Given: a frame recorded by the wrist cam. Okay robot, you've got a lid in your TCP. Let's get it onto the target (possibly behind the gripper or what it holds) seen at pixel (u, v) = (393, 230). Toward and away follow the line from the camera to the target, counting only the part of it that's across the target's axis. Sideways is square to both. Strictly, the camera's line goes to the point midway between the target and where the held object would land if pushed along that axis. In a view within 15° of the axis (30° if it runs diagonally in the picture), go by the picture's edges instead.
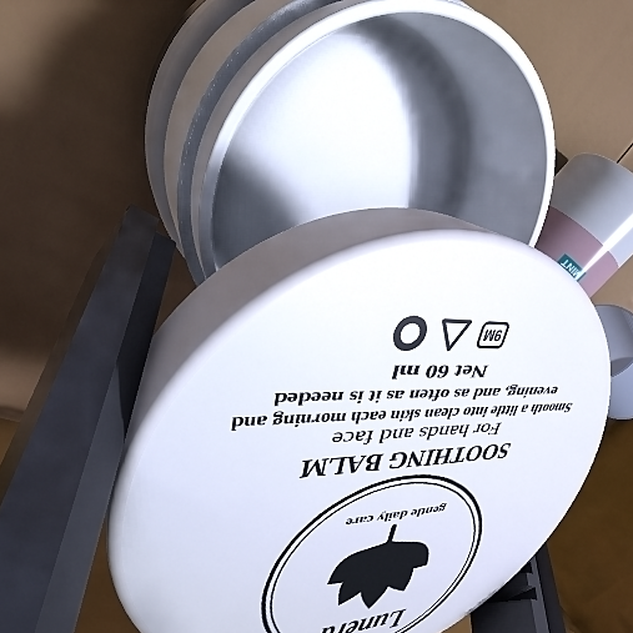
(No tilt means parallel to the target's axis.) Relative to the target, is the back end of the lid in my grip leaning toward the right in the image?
Yes

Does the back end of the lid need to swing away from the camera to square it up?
Yes

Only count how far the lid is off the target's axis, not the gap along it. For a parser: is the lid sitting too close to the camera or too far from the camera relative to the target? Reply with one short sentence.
It is too far from the camera.

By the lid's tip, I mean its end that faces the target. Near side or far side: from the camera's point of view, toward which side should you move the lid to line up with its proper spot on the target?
Near side

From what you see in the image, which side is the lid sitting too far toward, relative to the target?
The left

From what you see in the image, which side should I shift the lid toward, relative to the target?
The right
